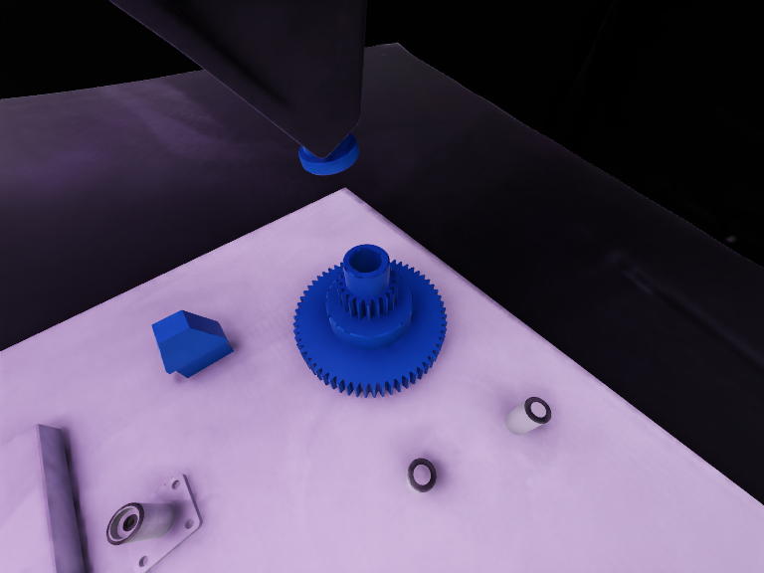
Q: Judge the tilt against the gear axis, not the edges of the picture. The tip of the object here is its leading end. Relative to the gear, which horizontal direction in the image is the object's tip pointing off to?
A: Right

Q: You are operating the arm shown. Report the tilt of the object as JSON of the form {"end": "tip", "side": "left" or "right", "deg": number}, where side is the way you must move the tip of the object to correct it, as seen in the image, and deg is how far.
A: {"end": "tip", "side": "left", "deg": 7.6}

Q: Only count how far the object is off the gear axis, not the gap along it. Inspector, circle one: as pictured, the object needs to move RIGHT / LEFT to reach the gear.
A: Right

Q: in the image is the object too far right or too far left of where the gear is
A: too far left

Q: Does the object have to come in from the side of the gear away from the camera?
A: Yes

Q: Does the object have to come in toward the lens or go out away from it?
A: in
